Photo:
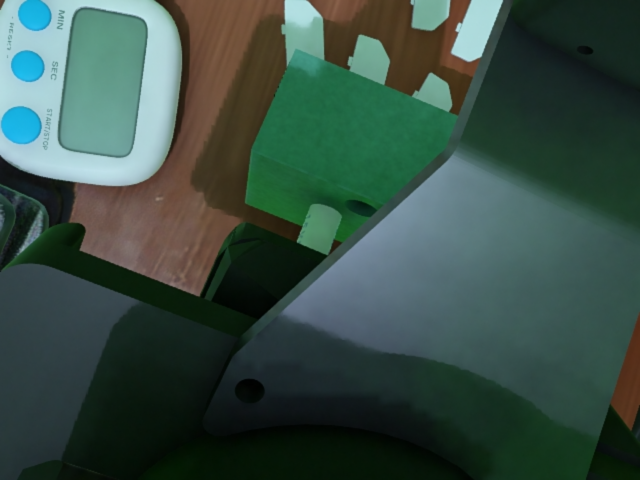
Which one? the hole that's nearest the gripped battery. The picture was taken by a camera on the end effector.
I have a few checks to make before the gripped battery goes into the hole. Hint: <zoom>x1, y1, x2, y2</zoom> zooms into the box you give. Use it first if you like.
<zoom>240, 110, 400, 270</zoom>
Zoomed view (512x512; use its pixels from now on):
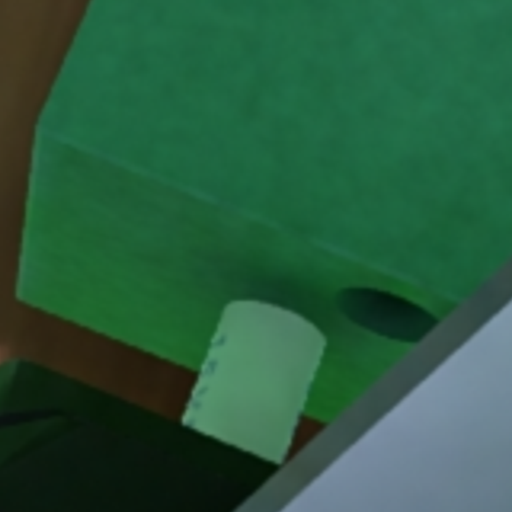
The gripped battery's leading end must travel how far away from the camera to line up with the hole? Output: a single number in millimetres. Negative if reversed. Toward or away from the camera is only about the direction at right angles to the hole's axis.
-5
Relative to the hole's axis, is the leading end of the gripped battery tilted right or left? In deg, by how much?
Left, 1°
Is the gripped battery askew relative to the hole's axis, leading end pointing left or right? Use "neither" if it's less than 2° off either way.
neither
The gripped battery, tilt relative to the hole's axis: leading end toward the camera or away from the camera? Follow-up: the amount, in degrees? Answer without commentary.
0°
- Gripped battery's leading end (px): [276, 321]
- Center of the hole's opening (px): [388, 315]
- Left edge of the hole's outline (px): [333, 295]
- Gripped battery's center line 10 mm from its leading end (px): [242, 414]
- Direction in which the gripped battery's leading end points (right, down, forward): [0.33, -0.89, 0.31]
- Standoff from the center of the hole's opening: 3 mm
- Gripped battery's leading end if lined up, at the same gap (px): [379, 340]
